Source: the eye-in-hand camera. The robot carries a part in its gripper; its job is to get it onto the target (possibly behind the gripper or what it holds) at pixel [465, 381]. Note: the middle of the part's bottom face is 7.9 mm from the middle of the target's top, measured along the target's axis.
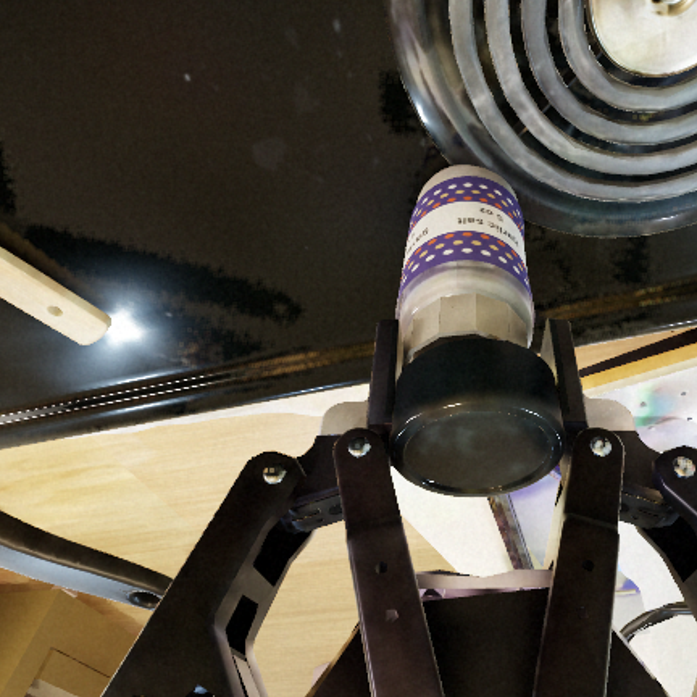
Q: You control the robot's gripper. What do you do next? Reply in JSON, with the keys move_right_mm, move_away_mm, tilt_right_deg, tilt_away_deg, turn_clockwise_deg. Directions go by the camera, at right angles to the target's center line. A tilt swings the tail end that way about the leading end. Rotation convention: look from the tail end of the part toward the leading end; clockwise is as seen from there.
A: {"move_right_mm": -3.1, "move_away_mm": 3.4, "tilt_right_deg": -1, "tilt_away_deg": -5, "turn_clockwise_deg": 0}
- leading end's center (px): (476,392)
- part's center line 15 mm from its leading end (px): (477,437)
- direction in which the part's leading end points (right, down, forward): [-0.01, -0.74, 0.67]
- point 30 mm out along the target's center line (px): (464,464)
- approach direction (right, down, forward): [0.01, -0.68, 0.73]
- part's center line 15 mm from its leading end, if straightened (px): (477,434)
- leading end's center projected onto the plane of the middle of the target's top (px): (476,373)
